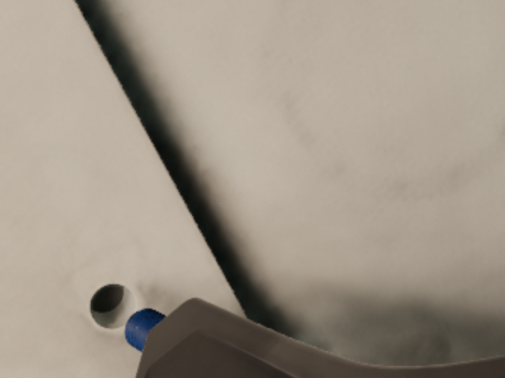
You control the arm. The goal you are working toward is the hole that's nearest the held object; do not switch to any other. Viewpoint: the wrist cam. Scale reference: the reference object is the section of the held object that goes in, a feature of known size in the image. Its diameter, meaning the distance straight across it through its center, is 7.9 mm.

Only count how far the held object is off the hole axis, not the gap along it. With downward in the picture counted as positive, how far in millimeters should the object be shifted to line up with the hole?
-1 mm

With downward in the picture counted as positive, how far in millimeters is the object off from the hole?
+1 mm

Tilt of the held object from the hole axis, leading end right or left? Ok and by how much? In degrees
Unclear from this view: probably between 38° left and 8° left. A closer look or another angle would help.

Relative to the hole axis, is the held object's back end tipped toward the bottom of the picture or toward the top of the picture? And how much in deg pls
Can't tell exactly from this view: somewhere between 6° up and 25° down. I'd look again from closer, or from another side.
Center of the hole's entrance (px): (113, 306)
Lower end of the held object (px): (144, 328)
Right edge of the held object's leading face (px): (164, 326)
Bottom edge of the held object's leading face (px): (144, 349)
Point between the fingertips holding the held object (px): (206, 332)
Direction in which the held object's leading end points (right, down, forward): [-0.45, -0.20, 0.87]
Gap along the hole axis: 13 mm
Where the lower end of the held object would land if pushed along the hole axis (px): (131, 311)
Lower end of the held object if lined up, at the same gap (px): (125, 323)
